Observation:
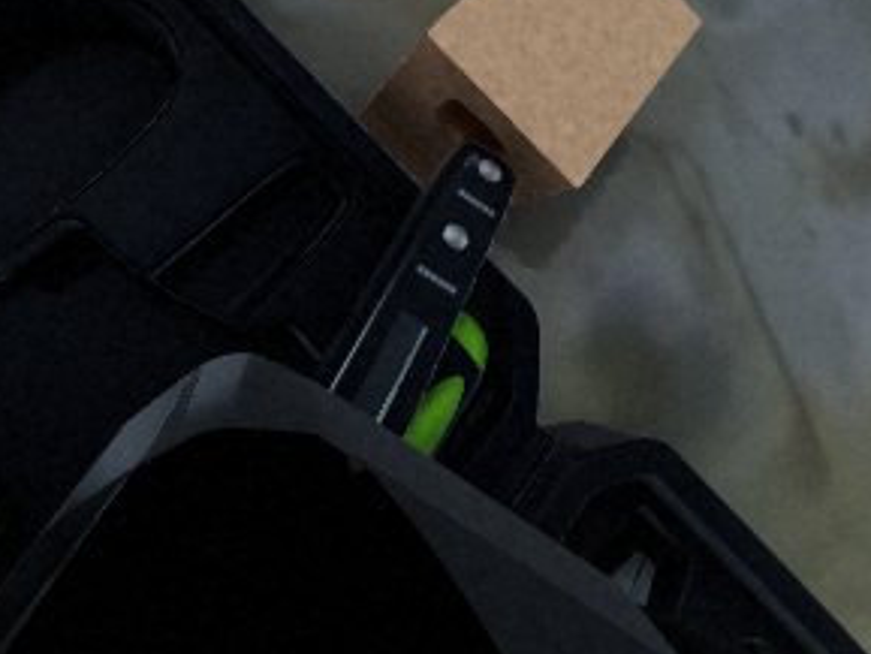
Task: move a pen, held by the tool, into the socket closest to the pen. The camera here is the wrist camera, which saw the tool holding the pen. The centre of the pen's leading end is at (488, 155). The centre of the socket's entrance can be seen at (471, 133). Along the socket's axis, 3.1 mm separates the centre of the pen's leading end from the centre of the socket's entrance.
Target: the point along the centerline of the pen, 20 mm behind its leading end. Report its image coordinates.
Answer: (443, 240)
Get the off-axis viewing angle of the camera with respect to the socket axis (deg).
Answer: 62
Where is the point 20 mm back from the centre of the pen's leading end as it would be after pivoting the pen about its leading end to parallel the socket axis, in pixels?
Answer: (426, 227)
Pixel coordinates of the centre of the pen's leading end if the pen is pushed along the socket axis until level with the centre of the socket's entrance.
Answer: (496, 145)
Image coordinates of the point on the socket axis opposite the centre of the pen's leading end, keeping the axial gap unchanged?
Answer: (462, 143)
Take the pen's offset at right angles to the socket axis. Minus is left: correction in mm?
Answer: -5 mm
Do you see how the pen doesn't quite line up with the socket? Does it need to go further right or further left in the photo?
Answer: It needs to go further left.
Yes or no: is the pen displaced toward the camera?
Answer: Yes
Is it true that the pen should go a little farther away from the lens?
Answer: Yes
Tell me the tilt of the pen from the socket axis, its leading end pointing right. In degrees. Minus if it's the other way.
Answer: -12
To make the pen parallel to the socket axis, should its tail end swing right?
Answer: No
